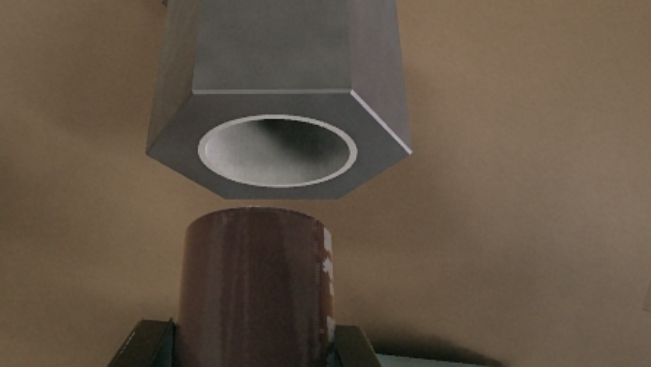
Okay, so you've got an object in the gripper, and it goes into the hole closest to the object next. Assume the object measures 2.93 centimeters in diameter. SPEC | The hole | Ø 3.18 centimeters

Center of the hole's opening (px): [277, 155]
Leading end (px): [258, 232]
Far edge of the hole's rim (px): [275, 184]
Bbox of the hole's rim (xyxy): [205, 118, 349, 184]
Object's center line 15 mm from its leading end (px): [256, 309]
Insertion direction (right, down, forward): [0.01, -0.85, 0.53]
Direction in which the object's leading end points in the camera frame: [0.00, -0.84, 0.54]
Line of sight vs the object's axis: 70°
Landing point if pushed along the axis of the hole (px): [261, 151]
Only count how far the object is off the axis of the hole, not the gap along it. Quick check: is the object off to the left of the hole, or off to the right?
It's off to the left.
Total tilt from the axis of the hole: 1°
